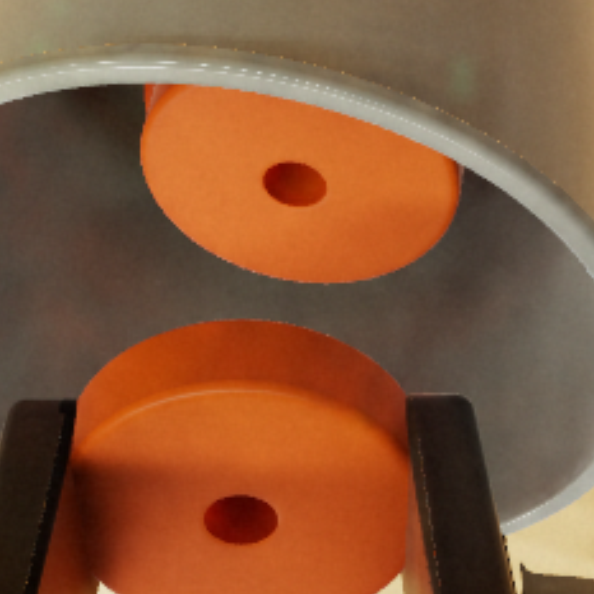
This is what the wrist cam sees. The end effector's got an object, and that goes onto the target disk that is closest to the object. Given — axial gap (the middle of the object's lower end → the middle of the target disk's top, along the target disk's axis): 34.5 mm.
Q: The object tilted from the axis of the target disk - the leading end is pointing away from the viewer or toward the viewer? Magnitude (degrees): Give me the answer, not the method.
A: away, 14°

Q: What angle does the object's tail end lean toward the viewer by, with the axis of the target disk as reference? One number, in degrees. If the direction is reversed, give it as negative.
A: +14

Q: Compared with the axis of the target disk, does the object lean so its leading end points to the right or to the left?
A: left

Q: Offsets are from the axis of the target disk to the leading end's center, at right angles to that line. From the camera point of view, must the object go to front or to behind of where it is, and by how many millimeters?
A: To front, 2.5 mm
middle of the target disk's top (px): [298, 184]
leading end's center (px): [246, 451]
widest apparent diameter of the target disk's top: 327 px
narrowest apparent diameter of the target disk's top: 220 px
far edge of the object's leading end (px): [228, 564]
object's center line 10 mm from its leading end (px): [244, 522]
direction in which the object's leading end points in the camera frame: [-0.02, -0.75, 0.66]
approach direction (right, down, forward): [0.14, -0.87, 0.47]
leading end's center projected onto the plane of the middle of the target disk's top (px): [295, 199]
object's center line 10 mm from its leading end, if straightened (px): [229, 534]
